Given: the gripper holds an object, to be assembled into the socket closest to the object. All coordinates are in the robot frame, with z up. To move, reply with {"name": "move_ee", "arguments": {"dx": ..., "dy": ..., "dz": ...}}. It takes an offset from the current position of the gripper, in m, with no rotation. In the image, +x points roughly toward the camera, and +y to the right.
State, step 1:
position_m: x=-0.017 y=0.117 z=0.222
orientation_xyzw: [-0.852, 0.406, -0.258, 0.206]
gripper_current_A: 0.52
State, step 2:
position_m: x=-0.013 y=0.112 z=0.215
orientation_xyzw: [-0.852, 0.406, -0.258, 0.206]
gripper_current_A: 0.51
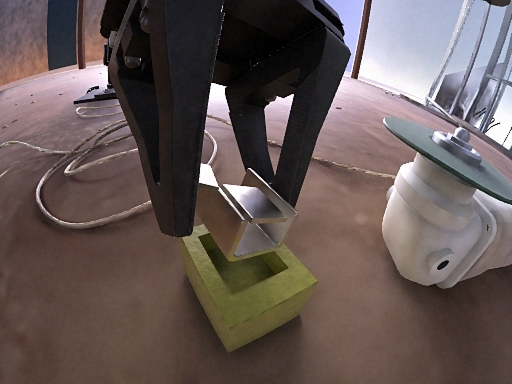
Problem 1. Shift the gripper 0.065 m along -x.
{"name": "move_ee", "arguments": {"dx": -0.065, "dy": 0.000, "dz": 0.000}}
